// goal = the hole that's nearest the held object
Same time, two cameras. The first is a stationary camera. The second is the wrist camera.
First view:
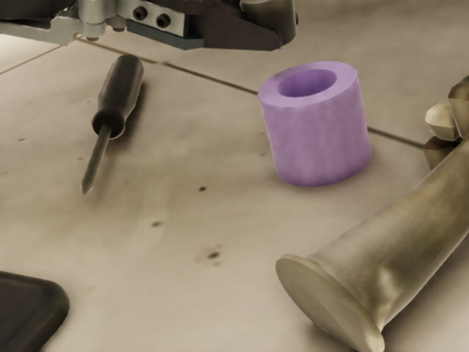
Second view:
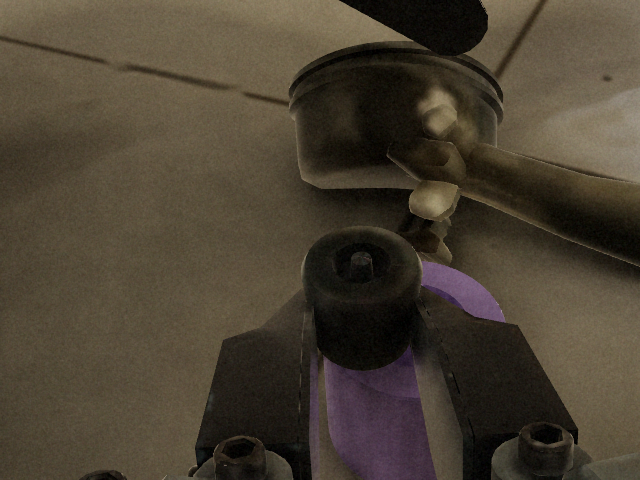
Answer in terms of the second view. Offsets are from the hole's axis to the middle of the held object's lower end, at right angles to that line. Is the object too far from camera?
No

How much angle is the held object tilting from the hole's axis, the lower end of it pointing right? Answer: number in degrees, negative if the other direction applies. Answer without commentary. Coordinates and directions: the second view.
0
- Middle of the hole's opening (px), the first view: (306, 82)
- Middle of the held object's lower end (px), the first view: (275, 40)
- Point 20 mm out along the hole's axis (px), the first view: (296, 33)
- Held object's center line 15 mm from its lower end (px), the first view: (267, 3)
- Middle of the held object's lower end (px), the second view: (362, 336)
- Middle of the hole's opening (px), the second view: (413, 322)
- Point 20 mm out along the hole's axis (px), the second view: (416, 253)
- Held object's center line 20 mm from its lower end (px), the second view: (361, 257)
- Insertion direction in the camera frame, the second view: [0.05, 0.74, 0.67]
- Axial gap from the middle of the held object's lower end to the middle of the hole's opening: 13 mm
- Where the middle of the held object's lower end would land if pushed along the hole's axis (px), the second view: (363, 381)
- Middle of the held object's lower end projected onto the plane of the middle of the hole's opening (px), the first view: (282, 71)
